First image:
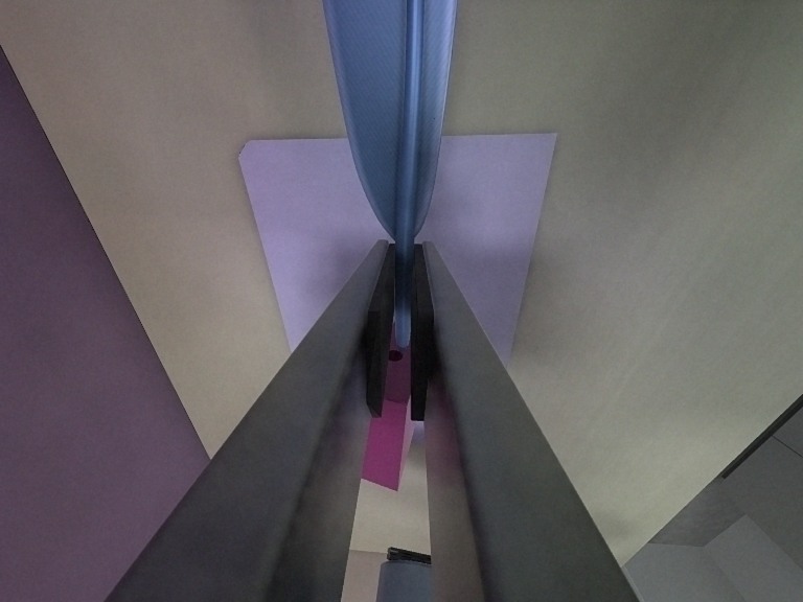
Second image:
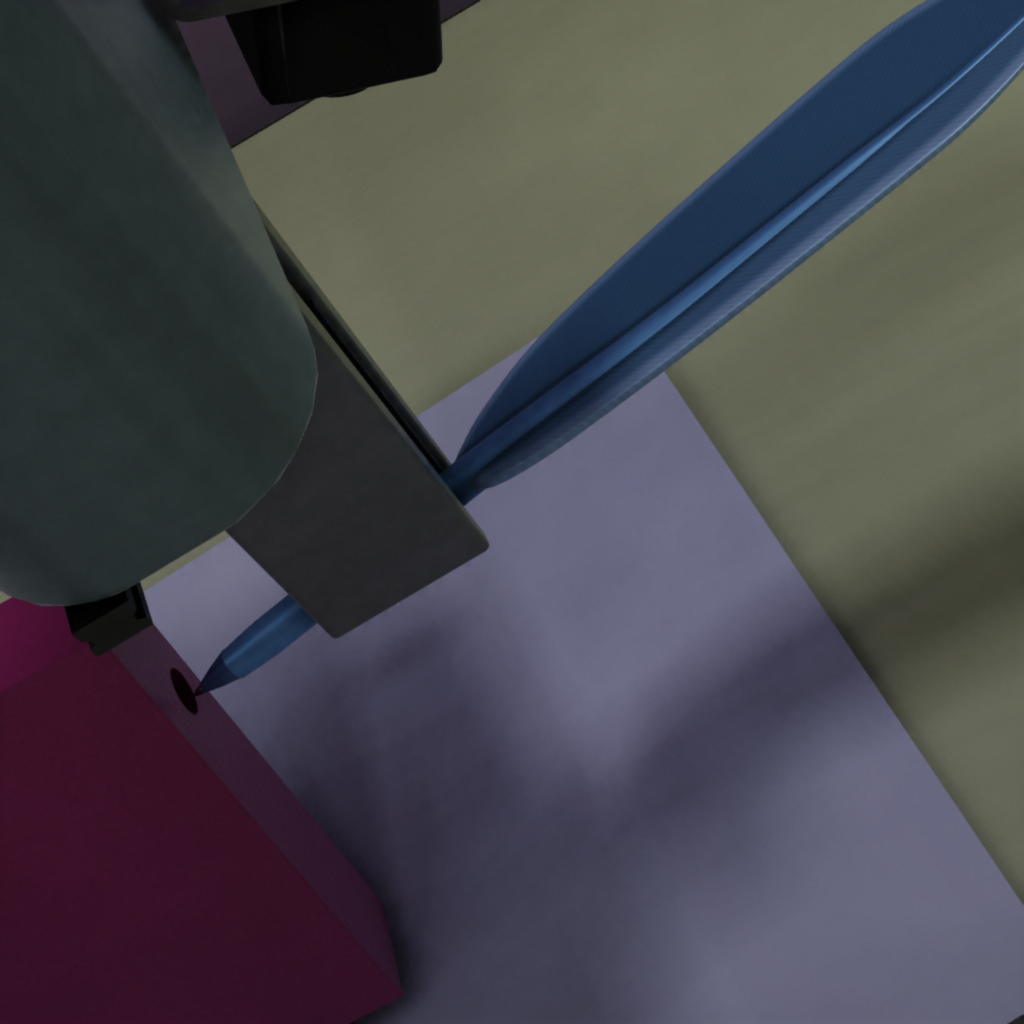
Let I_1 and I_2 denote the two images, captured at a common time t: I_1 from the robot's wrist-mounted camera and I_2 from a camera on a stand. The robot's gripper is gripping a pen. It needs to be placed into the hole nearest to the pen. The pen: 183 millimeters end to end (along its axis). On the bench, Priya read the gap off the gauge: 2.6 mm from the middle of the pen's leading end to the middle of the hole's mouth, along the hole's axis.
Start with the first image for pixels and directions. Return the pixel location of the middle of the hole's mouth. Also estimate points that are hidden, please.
[394, 355]
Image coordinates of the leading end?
[402, 355]
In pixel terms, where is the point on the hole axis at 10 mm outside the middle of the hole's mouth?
[395, 339]
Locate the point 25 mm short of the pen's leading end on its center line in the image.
[402, 317]
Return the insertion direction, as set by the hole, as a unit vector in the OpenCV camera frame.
[-0.07, 0.89, 0.44]
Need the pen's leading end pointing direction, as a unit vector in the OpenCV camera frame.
[0.00, 0.79, 0.61]
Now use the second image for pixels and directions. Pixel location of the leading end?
[194, 695]
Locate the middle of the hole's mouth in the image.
[184, 691]
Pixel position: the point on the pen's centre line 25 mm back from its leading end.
[303, 606]
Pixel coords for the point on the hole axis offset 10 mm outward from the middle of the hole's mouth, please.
[234, 664]
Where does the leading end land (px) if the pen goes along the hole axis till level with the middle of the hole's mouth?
[181, 702]
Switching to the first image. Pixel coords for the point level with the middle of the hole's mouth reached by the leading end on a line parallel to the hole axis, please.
[401, 359]
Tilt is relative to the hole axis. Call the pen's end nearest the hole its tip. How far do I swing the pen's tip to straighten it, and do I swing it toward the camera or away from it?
11.8°, toward the camera
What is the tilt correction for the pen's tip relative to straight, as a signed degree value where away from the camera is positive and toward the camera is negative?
-11.8°
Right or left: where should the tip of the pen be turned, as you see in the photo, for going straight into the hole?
left
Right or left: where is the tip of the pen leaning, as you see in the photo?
right
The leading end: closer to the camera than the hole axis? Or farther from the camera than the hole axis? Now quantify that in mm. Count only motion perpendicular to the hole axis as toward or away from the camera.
2.5 mm closer
